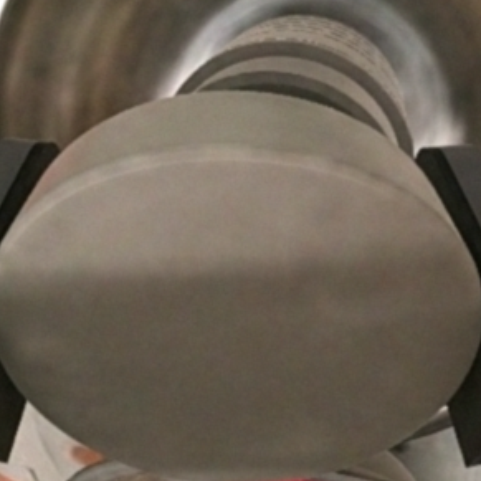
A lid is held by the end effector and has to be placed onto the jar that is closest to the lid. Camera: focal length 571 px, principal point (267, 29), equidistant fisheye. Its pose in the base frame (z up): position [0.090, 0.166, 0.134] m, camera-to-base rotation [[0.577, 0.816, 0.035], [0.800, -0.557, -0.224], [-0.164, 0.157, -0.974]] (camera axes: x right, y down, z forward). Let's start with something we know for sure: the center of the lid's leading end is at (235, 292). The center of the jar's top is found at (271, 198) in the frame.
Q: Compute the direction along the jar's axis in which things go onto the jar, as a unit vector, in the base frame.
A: [0.00, 0.00, -1.00]
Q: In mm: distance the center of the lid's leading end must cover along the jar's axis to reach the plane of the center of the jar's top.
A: 29.4 mm
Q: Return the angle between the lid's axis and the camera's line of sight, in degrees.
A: 42°
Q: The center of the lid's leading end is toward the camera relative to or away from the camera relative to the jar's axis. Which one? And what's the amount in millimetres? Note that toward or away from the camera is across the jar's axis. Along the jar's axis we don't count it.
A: Toward, 1.9 mm
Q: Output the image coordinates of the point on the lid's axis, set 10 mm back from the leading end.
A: (234, 355)
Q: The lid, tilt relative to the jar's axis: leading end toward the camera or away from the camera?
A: Toward
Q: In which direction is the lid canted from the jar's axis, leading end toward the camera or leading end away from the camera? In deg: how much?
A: Toward, 3°
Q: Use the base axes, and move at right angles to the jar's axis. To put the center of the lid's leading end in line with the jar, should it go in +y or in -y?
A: -y
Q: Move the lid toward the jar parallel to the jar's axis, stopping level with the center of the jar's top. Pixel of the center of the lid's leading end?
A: (274, 188)
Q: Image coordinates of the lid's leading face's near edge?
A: (309, 99)
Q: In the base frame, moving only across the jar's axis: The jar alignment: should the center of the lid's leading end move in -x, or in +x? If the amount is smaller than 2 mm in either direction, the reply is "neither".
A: neither
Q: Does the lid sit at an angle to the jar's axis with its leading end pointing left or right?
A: Left
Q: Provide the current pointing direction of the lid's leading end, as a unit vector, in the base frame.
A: [-0.20, -0.09, -0.97]
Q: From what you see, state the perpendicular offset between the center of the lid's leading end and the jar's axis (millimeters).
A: 1.9 mm
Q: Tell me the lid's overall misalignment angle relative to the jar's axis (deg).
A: 13°
